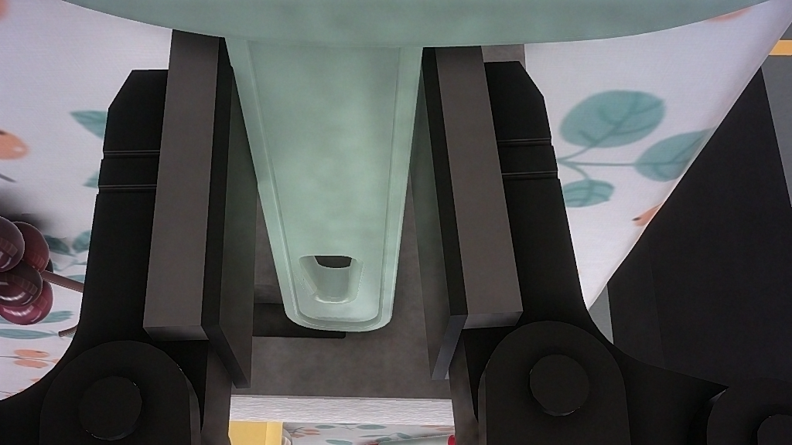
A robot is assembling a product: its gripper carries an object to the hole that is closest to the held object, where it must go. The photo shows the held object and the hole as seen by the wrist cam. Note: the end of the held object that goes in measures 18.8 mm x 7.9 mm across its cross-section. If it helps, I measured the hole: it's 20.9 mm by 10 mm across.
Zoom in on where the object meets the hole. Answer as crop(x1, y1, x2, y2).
crop(80, 0, 500, 420)
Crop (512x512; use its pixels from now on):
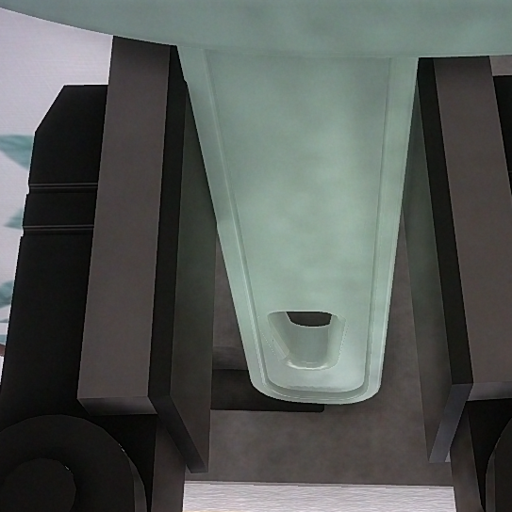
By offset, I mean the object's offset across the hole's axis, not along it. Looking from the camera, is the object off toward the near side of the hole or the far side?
Near side
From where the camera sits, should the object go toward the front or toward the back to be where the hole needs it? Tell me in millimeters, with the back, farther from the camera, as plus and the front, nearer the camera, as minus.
+1.3 mm
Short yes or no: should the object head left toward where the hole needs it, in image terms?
Yes
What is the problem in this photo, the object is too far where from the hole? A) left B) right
B
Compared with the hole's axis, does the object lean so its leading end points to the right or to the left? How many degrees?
Left, 1°
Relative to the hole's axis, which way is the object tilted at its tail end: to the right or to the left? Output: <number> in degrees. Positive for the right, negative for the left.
1
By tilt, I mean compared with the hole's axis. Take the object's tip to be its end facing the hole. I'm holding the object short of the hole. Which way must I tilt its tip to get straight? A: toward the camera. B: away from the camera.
B
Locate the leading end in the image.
(317, 380)
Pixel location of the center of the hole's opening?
(256, 378)
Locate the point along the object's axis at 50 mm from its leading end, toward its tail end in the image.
(320, 191)
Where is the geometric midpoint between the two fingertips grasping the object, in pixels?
(307, 135)
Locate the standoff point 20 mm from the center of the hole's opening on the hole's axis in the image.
(248, 335)
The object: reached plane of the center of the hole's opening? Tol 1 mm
Yes
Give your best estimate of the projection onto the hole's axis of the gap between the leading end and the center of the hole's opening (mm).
0.5 mm
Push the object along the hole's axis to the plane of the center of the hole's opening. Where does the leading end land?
(317, 381)
